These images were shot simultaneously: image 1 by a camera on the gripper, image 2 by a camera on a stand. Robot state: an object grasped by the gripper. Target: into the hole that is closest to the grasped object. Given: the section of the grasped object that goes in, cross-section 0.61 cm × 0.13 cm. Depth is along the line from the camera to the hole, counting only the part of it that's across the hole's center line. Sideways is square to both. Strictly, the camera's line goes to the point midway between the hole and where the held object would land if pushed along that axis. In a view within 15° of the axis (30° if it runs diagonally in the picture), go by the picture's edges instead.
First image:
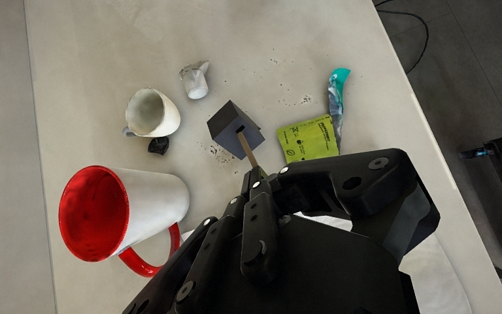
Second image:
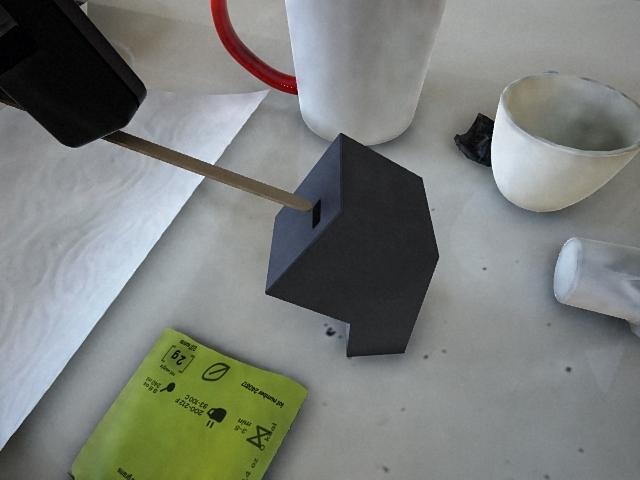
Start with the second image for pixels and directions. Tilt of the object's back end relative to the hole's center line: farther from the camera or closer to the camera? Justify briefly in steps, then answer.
If it were straight, the object would be seen about 71° from end-on
It's seen about 80° from end-on
Its back end leans 80 - 71 = 9° farther from the camera, so its leading end points closer to the camera
Final answer: Farther
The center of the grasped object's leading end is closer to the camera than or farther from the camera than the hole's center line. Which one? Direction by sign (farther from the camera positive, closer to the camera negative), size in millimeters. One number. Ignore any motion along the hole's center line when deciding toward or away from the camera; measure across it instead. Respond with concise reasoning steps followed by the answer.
The second image: leading end at [311, 207], hole at [316, 214]
The first image: leading end at [239, 133], hole at [240, 129]
Let g be the gap along the axis, d the offset away from the second image's camera, and s the offset downward in the second image
s ≈ -1.1 mm
In the second image it looks 2.2 mm out along the axis: 0.94 g + 0.35 d = 2.2
In the first image it looks -2.5 mm across the axis (right is positive): -0.54 d + 0.84 s = -2.5
Solving: g = 1.3 mm, d = 2.9 mm
Final answer: +2.9
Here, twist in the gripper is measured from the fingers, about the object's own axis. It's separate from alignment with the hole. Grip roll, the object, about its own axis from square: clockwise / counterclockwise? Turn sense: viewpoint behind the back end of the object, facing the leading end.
Counterclockwise
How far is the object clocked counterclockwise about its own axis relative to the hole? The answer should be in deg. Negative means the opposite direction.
+8
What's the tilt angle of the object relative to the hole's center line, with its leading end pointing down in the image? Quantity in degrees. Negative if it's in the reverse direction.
-4
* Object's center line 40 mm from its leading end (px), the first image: [254, 164]
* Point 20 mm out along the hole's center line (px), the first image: [246, 141]
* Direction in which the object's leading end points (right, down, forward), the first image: [-0.36, -0.74, 0.57]
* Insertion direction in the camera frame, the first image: [-0.32, -0.63, 0.71]
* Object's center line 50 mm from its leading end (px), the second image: [135, 143]
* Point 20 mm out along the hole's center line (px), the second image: [252, 184]
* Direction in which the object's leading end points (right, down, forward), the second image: [0.92, 0.32, 0.22]
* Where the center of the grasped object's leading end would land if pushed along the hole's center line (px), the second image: [314, 209]
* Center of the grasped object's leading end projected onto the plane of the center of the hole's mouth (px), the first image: [238, 132]
